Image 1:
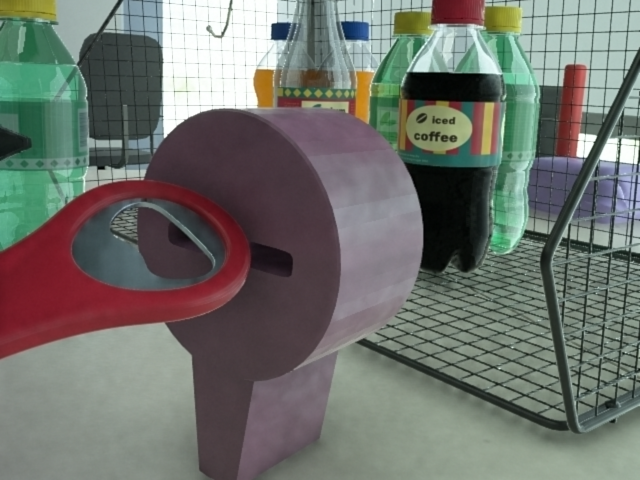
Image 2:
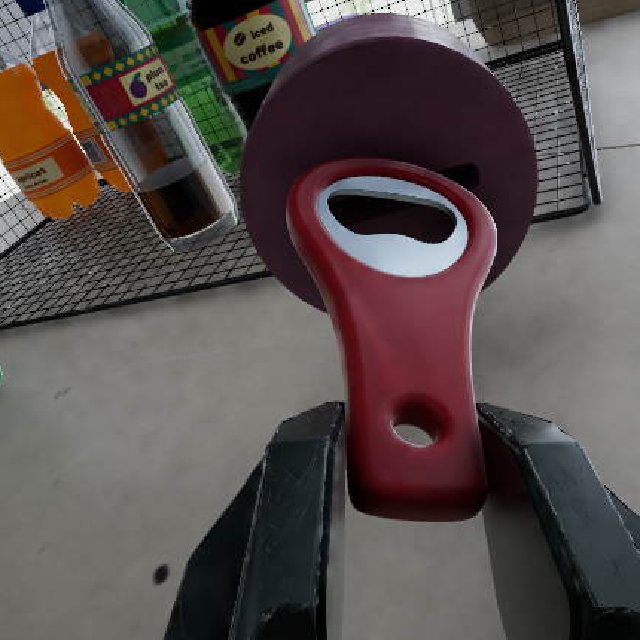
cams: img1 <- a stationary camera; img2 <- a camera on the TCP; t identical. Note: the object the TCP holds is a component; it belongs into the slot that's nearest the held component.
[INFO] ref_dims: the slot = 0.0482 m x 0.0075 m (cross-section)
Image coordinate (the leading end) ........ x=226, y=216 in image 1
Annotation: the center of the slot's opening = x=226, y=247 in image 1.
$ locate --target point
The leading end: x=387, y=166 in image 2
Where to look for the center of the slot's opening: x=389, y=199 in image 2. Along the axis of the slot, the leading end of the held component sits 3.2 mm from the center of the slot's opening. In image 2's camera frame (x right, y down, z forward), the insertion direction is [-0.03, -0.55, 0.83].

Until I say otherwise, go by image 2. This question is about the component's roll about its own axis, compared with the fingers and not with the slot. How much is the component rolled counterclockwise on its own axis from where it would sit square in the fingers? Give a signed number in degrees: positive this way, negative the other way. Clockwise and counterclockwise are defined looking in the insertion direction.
-11
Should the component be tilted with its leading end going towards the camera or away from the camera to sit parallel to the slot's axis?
Away
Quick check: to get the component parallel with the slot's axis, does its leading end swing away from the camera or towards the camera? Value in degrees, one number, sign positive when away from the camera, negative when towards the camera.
11
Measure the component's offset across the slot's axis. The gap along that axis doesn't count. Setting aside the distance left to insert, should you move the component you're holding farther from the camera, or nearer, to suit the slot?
Farther
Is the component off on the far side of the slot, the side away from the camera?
No
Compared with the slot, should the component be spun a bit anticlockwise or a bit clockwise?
anticlockwise
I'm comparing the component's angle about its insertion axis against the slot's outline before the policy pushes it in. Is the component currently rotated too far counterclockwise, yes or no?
No.
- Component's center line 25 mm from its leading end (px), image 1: x=154, y=245
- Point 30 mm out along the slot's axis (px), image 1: x=143, y=266
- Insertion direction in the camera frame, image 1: [0.59, -0.15, 0.79]
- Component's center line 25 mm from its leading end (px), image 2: x=393, y=222
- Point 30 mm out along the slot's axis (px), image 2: x=394, y=249
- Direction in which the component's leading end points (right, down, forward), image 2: [-0.04, -0.69, 0.72]
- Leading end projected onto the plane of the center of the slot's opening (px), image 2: x=387, y=162
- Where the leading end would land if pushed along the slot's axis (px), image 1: x=234, y=215
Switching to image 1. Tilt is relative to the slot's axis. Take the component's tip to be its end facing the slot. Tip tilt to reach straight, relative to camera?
6° away from the camera.
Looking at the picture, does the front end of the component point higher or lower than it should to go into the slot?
higher
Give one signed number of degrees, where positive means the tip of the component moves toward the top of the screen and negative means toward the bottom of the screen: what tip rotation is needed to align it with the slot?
-9
